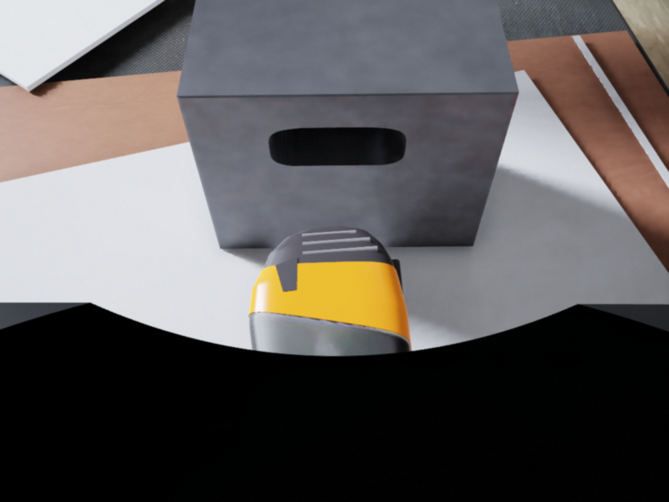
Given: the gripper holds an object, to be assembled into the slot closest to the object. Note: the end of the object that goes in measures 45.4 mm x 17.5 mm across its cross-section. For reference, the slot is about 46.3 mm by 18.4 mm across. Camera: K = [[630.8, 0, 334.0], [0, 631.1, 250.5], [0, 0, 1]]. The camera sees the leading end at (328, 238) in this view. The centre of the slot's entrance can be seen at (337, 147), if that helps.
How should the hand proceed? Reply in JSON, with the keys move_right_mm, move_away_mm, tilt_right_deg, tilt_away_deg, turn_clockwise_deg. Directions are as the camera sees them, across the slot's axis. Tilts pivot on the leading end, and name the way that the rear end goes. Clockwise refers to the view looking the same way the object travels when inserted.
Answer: {"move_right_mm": 3.1, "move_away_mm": -3.9, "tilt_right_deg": -1, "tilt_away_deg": 1, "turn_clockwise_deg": 8}

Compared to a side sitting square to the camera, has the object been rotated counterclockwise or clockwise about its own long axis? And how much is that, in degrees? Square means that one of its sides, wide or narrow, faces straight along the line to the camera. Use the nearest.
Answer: 8.7 degrees counterclockwise

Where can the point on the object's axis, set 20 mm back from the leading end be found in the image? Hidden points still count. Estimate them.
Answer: (328, 292)

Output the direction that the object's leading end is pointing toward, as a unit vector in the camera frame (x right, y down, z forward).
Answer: [-0.02, -0.81, 0.58]

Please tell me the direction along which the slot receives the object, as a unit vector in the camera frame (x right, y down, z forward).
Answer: [0.00, -0.83, 0.56]

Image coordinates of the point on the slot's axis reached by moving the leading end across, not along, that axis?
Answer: (338, 230)

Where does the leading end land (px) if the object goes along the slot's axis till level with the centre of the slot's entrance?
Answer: (328, 155)

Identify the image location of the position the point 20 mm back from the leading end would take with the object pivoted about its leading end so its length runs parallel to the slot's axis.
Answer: (328, 293)
